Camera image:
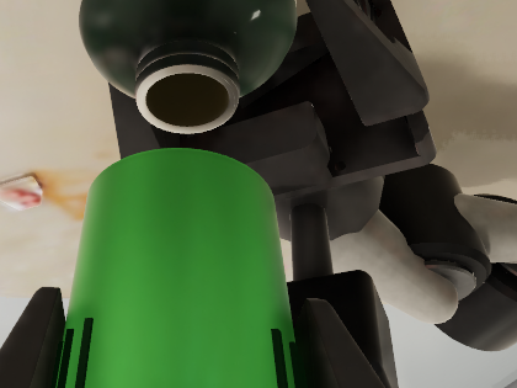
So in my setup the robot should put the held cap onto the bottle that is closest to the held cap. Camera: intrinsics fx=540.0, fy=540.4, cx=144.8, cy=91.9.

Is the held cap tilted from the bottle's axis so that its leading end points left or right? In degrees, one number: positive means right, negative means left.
0

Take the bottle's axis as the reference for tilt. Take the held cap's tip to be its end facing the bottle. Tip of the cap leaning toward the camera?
No

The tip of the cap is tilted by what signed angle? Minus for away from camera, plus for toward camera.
-6°

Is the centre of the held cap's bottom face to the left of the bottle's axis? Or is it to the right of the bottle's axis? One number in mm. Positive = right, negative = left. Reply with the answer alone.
-1.8

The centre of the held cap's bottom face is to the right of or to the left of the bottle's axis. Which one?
Left

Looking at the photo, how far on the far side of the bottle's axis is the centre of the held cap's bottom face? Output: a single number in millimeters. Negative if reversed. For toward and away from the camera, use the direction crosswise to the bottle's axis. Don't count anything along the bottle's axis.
-6.4

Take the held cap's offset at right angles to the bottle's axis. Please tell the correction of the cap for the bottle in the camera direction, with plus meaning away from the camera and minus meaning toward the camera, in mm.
+6.4 mm
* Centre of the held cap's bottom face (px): (179, 208)
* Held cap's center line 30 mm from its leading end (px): (177, 369)
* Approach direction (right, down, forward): [0.04, -0.74, 0.67]
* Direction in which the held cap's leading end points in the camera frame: [0.06, -0.67, 0.74]
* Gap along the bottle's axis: 32.8 mm
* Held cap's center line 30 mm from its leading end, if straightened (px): (179, 376)
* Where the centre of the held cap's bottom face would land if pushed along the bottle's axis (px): (179, 86)
